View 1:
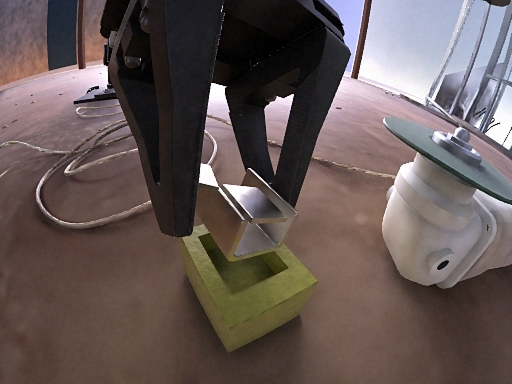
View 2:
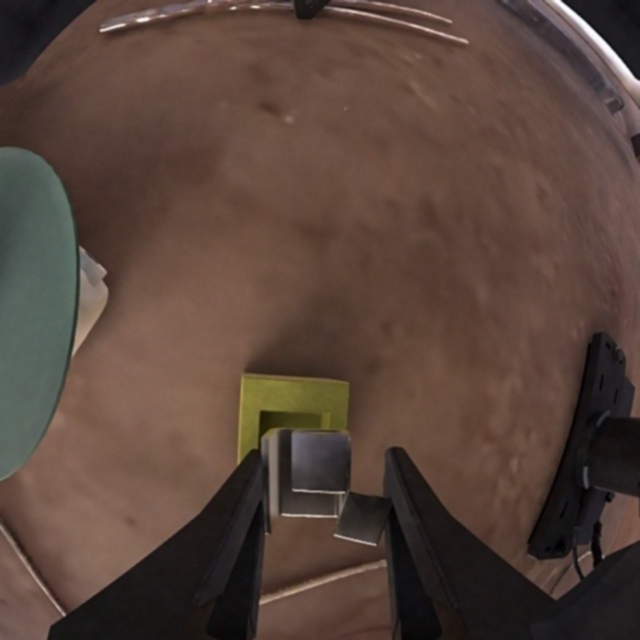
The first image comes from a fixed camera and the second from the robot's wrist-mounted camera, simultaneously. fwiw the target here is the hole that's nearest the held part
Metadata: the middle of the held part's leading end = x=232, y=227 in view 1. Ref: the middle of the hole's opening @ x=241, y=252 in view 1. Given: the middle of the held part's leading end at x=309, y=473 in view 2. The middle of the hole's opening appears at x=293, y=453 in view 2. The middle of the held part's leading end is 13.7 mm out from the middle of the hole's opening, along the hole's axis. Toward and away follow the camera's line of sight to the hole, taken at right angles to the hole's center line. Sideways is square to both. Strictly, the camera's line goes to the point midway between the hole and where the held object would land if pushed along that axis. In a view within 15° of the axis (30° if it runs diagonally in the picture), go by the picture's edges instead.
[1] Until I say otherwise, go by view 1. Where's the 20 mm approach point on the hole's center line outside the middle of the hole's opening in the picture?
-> x=245, y=217
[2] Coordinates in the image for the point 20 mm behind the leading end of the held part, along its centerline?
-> x=250, y=183
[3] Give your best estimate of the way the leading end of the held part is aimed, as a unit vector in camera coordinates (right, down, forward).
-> [-0.35, 0.83, 0.43]
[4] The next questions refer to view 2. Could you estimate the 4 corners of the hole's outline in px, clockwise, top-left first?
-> x=259, y=410, x=330, y=412, x=324, y=491, x=256, y=492
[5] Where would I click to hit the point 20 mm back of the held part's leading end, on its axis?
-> x=305, y=493
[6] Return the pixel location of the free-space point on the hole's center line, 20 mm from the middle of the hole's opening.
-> x=303, y=470
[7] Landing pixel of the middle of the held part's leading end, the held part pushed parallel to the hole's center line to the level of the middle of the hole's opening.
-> x=301, y=461
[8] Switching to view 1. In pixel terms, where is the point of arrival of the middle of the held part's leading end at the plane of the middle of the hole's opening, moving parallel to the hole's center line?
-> x=231, y=250
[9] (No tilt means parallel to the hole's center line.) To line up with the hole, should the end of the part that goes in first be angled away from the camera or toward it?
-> away
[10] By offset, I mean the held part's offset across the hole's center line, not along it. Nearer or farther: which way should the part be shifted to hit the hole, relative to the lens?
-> Nearer
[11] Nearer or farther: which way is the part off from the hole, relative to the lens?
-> Farther
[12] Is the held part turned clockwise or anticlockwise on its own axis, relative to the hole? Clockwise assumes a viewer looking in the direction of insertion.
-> anticlockwise
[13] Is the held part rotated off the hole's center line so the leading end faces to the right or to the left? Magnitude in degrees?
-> left, 14°
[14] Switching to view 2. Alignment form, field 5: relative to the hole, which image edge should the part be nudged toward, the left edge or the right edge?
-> Left edge
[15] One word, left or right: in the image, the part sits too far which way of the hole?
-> right
